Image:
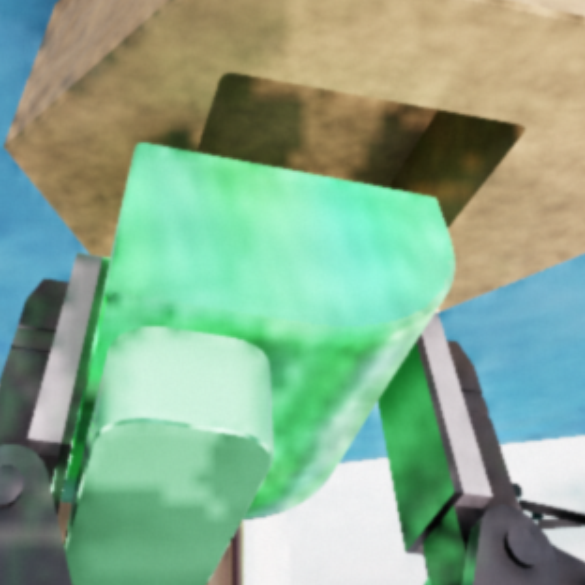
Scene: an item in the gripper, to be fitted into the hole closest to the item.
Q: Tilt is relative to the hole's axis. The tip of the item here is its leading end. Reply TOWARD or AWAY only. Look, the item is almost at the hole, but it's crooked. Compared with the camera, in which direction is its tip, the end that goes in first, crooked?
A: AWAY
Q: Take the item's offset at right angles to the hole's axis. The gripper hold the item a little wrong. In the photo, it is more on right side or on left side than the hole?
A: Left side
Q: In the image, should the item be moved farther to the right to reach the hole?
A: Yes
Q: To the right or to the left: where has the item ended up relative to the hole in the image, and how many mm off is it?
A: To the left, 17 mm
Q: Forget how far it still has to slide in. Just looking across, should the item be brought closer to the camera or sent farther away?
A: closer
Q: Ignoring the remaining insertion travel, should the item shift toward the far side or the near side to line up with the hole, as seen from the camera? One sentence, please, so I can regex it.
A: It should shift toward the near side.
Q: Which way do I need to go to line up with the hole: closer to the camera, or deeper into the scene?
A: Closer to the camera.
